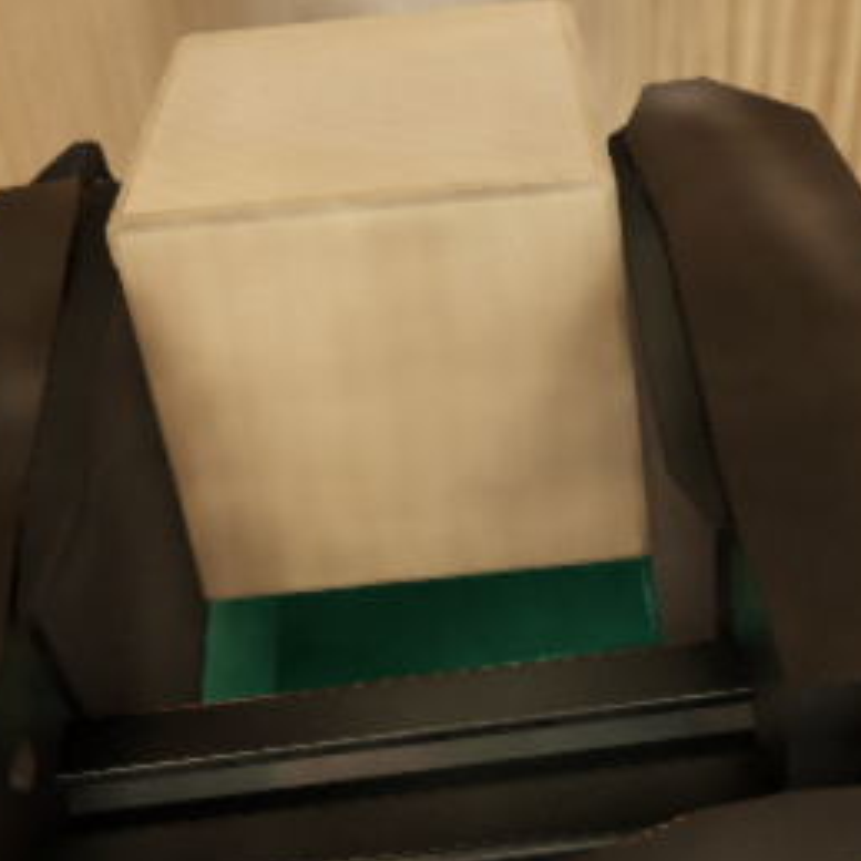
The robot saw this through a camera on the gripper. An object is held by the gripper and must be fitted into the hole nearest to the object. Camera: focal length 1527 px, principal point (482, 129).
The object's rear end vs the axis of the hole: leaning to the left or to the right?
Right

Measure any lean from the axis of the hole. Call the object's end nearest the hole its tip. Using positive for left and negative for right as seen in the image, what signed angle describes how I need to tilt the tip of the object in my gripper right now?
-6°

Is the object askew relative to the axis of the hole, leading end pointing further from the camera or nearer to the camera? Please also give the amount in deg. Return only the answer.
Nearer, 6°

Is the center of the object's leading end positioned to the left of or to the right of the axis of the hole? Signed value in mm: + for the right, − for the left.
2.0

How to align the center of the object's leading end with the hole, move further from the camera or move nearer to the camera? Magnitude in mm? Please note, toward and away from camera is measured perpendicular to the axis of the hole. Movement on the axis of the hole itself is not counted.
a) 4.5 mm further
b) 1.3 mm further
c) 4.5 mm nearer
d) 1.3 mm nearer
d

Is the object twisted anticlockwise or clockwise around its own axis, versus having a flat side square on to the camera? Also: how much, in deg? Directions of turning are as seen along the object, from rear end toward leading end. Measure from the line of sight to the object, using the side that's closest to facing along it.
Clockwise, 6°

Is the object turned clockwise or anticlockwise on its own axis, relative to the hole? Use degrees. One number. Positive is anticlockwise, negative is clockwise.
-1

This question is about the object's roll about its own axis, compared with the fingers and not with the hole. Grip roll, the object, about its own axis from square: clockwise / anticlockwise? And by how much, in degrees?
Clockwise, 1°
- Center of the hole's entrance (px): (417, 512)
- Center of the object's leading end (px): (427, 451)
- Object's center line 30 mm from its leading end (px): (372, 88)
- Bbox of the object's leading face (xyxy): [195, 327, 655, 608]
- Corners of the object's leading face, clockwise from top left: (248, 365), (612, 327), (655, 561), (195, 608)
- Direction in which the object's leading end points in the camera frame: [0.11, 0.91, 0.41]
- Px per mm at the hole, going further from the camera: 9.3
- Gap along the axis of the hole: 4.3 mm
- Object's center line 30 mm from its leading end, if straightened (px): (335, 117)
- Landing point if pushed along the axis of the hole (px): (438, 493)
